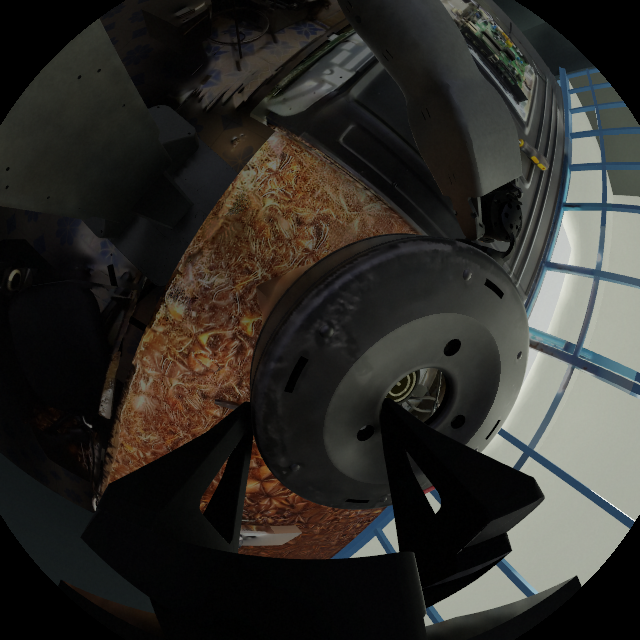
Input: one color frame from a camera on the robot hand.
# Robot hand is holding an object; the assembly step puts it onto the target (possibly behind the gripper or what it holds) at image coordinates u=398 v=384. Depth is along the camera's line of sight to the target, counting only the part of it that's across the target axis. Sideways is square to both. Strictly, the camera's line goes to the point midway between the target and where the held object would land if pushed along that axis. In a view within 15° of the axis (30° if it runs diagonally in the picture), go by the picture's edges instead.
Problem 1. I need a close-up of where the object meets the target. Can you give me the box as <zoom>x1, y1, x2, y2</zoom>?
<zoom>210, 170, 570, 530</zoom>
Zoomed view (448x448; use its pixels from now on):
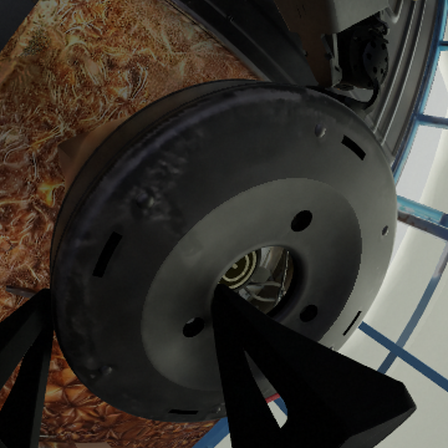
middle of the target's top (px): [235, 266]
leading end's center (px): [234, 265]
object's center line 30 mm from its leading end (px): [269, 304]
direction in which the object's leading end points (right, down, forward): [-0.17, -0.28, 0.95]
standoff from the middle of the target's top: 13.4 mm
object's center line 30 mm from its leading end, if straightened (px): [278, 300]
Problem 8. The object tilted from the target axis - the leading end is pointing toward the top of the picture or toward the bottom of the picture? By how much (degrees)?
up, 6.5°
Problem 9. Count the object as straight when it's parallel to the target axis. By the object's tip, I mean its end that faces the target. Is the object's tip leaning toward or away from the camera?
It's leaning away from the camera.
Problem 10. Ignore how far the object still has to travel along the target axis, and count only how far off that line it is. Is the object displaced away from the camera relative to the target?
No
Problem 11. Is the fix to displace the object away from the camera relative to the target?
Yes
